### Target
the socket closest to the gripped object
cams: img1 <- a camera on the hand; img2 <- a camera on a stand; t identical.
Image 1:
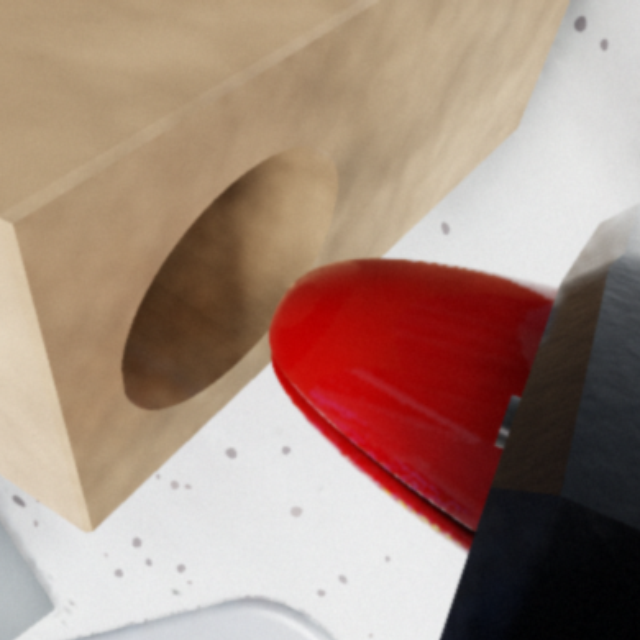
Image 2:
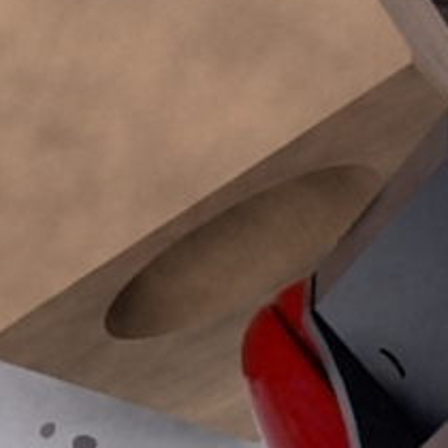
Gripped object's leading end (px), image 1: [287, 311]
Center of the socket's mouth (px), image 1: [241, 282]
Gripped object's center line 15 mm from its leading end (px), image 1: [423, 375]
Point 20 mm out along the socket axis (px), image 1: [408, 396]
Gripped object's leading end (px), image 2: [273, 299]
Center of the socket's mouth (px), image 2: [242, 254]
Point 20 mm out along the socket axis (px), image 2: [345, 429]
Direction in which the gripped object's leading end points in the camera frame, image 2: [-0.62, -0.73, 0.30]
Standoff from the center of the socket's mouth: 5.5 mm
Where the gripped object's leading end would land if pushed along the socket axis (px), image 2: [246, 252]
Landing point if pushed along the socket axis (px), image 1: [241, 280]

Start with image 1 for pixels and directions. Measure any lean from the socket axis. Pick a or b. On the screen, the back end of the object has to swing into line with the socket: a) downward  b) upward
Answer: a

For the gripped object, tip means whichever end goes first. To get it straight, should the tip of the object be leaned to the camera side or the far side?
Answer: Lean it 6° to the camera side.

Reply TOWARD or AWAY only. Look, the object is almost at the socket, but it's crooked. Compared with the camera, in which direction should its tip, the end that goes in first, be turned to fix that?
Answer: TOWARD
